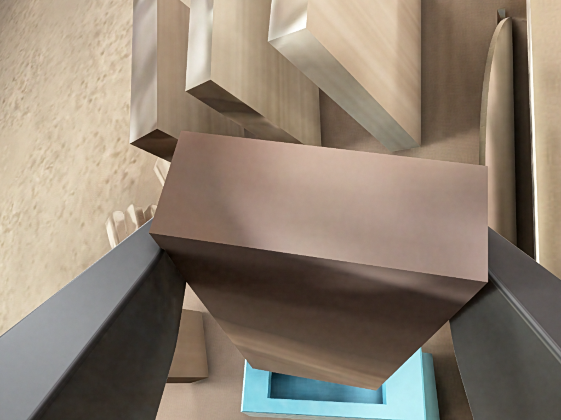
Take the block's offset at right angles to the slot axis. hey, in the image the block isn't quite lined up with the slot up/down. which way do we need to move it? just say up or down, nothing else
down
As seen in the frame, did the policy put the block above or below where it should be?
Above
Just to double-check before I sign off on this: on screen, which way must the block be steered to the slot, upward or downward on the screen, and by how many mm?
Downward, 5.1 mm
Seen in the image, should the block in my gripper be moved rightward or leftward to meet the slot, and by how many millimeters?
Rightward, 3.5 mm
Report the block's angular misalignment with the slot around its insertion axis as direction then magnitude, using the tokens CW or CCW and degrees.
CW 7
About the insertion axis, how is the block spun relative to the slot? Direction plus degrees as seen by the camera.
CW 7°
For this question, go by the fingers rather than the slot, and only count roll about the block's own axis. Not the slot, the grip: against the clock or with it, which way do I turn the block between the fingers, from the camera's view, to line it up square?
against
